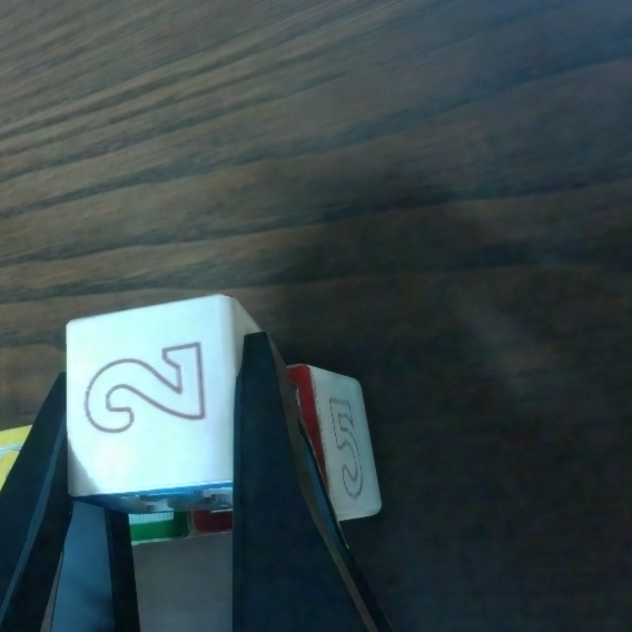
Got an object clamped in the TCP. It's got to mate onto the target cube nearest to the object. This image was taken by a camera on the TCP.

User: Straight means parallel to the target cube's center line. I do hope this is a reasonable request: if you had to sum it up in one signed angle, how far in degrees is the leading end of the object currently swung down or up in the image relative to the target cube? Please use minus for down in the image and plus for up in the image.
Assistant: -8.9°

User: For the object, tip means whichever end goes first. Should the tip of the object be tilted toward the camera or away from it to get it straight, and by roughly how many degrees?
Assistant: Toward the camera, 10.2°

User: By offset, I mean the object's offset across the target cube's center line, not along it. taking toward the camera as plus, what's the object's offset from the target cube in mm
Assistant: -5.2 mm

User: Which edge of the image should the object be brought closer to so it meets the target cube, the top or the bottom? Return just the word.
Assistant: bottom

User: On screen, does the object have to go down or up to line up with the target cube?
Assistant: Down

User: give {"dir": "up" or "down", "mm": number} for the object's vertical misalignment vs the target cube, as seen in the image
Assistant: {"dir": "up", "mm": 3.4}
